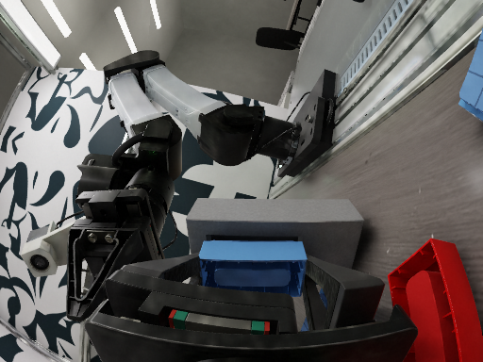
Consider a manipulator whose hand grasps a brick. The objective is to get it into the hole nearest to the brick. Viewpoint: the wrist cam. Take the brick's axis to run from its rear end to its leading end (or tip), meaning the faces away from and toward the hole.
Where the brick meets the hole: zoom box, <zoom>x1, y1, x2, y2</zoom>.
<zoom>160, 160, 320, 320</zoom>
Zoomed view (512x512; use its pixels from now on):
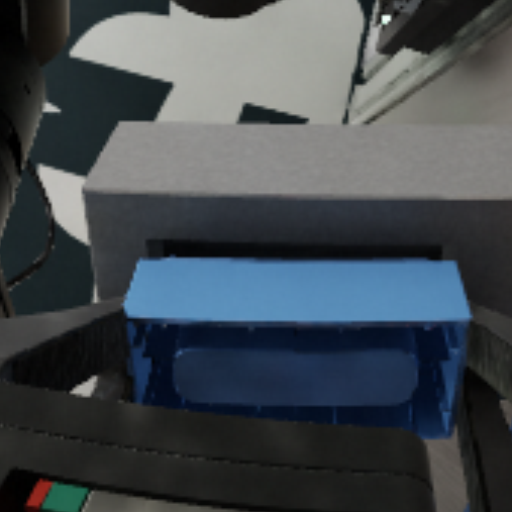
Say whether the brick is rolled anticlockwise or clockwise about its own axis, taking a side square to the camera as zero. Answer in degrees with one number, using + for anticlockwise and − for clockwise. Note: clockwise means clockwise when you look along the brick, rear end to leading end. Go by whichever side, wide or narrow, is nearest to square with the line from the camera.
1
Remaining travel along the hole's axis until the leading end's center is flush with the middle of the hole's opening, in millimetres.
3.6 mm
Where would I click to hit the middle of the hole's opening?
(299, 306)
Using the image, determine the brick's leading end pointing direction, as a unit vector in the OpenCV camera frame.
[0.06, -0.33, 0.94]
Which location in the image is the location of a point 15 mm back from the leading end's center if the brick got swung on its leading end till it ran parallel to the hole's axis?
(294, 354)
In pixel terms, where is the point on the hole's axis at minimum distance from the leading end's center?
(299, 317)
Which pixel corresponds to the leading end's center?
(297, 308)
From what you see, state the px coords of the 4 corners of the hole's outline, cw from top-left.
(145, 238), (456, 244), (440, 363), (159, 356)
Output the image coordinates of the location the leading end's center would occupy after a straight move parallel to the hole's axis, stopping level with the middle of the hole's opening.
(297, 298)
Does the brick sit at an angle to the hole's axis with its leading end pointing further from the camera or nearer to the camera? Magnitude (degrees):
1° further
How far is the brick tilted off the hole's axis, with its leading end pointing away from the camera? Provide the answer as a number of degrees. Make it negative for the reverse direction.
1
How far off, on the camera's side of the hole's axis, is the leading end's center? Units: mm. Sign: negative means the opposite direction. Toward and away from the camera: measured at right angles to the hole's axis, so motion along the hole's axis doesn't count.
2.3
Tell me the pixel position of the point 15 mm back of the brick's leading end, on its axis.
(296, 354)
